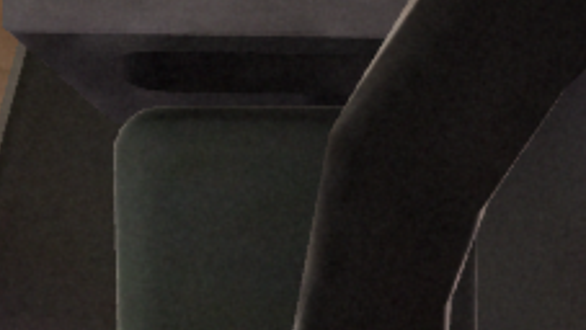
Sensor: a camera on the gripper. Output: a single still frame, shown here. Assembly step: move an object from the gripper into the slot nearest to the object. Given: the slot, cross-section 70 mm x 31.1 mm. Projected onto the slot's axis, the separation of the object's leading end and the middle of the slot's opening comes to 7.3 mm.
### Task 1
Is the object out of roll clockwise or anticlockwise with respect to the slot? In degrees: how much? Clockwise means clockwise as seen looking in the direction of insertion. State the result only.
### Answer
1 deg anticlockwise
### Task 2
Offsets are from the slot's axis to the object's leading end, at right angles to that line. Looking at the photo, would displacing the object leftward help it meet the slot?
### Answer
No
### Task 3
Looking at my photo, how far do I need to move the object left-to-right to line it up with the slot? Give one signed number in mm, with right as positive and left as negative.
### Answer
+0.9 mm
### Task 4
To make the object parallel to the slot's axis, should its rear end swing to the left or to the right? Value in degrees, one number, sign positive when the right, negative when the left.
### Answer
0
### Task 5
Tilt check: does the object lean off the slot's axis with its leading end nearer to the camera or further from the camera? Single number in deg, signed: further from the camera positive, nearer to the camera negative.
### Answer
-1
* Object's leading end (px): [297, 111]
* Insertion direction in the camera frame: [0.00, -1.00, -0.06]
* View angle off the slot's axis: 76 deg
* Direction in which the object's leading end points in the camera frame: [0.00, -1.00, -0.08]
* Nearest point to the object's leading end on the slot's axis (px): [301, 114]
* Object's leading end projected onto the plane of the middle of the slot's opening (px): [297, 72]
